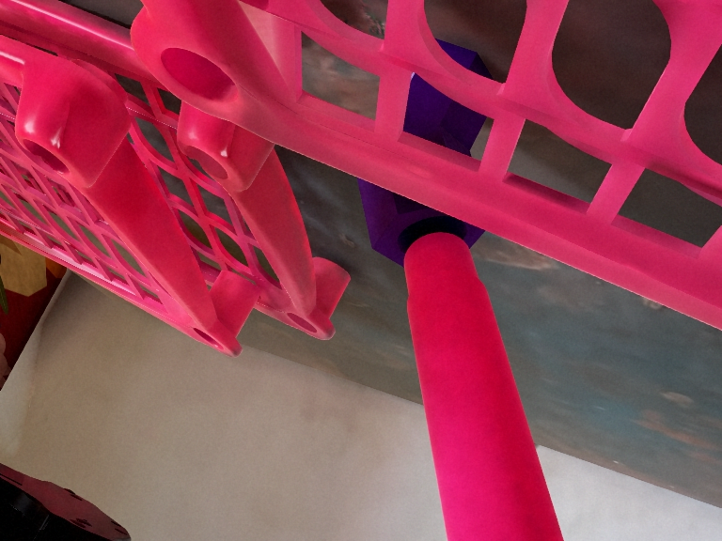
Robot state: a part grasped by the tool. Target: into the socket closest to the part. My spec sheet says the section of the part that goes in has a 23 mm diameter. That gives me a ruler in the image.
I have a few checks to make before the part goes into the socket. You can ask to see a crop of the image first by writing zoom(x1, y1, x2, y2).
zoom(250, 180, 560, 490)
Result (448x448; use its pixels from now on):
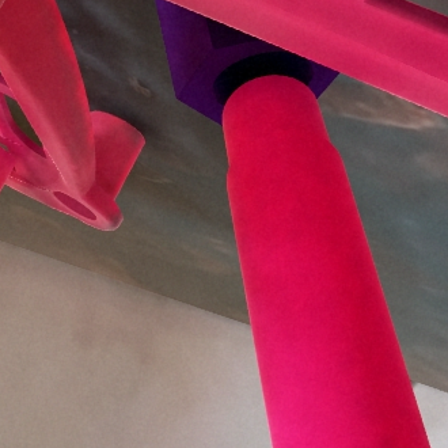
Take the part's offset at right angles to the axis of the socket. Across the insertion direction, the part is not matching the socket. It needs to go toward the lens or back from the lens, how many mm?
Toward the lens, 3.1 mm.
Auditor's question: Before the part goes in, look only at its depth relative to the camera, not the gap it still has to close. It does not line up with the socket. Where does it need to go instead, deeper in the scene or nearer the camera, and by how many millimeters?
Nearer the camera, 3.1 mm
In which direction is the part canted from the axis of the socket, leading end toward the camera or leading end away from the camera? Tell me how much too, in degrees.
Away, 24 degrees
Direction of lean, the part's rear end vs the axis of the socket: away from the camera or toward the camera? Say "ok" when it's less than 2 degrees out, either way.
Toward
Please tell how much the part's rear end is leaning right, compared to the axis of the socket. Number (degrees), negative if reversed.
0
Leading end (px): [270, 114]
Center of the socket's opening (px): [262, 81]
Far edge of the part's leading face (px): [279, 151]
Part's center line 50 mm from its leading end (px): [303, 254]
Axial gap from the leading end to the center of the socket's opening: 7.2 mm
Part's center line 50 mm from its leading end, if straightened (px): [320, 310]
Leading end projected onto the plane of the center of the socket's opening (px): [263, 88]
